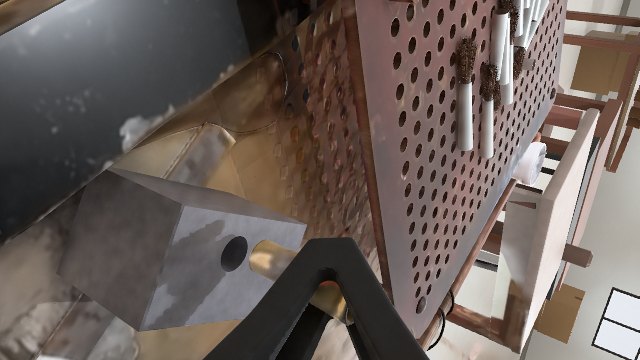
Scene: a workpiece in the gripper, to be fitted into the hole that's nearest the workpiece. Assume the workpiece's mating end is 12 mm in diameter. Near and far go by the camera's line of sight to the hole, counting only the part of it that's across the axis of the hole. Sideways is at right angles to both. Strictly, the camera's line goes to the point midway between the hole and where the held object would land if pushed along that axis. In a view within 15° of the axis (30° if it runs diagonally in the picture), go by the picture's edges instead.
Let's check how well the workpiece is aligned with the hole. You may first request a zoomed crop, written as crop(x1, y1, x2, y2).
crop(220, 140, 430, 350)
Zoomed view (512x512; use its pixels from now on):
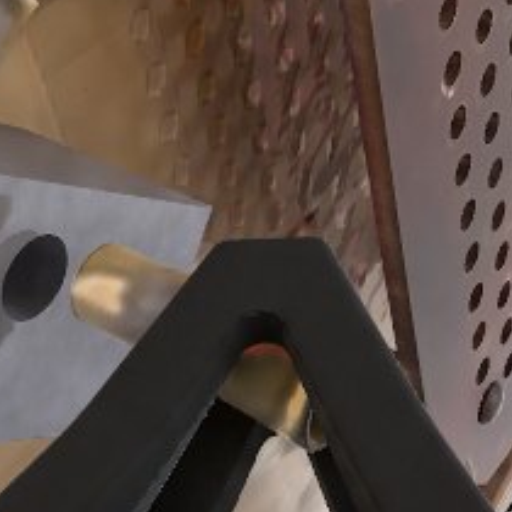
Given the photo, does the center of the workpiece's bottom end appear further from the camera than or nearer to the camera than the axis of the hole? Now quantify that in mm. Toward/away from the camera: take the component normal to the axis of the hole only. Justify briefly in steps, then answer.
Leading end at [96, 280], hole at [35, 277]
Gap along the axis ≈ 10.4 mm
Pushed straight in, it lands at [40, 253]
Its miss has a component of 7.2 px nearer to the camera
Scale that way ≈ 4.33 px/mm
Offset = 7.2 / 4.33 = 1.7 mm
=> Nearer, 1.7 mm
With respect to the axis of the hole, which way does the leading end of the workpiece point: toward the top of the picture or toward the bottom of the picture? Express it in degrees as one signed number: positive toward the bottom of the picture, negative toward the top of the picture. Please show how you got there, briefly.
Leading end at [96, 280]
30 mm back along its center line: [280, 372]
If it were straight, that would be at [280, 369]
The difference has a component of 2.6 px toward the bottom of the picture
At about 8.39 px/mm, that's 2.6 / 8.39 = 0.3 mm
Its tail end leans asin(0.3 / 30) = 1° that way, so its leading end points toward the top of the picture
=> -1
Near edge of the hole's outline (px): [9, 265]
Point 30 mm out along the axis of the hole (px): [206, 363]
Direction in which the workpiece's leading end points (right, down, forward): [-0.81, -0.30, 0.51]
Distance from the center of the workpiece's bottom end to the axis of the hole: 3.7 mm
